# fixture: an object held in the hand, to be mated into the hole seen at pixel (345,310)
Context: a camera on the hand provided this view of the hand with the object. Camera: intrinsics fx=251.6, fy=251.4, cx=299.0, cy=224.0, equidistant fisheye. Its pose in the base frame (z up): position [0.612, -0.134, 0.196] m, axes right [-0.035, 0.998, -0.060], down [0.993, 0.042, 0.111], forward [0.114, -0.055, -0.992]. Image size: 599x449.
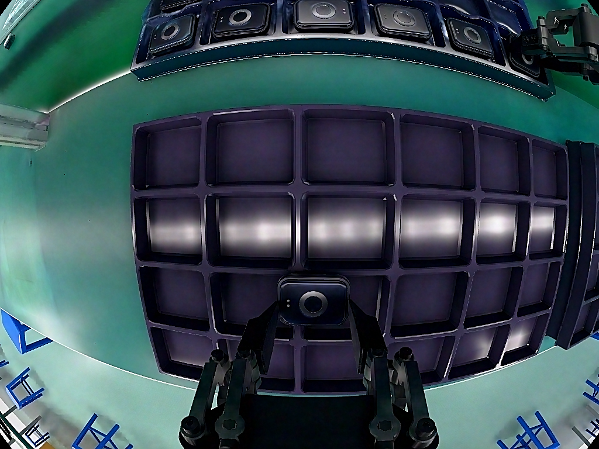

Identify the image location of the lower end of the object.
(313, 298)

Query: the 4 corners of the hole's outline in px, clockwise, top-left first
(300, 275), (392, 274), (384, 339), (300, 340)

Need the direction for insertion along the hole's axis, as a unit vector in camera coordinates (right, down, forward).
[0.06, -0.11, 0.99]

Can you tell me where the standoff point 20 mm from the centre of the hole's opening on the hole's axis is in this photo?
(348, 322)

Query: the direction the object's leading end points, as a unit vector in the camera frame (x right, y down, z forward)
[0.07, -0.11, 0.99]

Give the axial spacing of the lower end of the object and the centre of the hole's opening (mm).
3 mm

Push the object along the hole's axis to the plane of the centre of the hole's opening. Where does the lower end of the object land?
(313, 296)

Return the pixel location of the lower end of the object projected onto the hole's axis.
(345, 311)

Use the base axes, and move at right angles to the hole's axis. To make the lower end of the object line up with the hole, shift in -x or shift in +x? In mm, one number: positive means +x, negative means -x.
10

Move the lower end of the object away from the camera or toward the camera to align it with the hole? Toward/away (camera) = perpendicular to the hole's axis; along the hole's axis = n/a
away

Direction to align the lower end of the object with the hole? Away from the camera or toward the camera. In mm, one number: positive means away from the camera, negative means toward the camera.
15

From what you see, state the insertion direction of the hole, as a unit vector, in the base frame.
[0.00, 0.00, -1.00]

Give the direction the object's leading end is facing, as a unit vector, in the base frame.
[0.00, 0.01, -1.00]

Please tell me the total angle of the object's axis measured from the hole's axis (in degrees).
0°
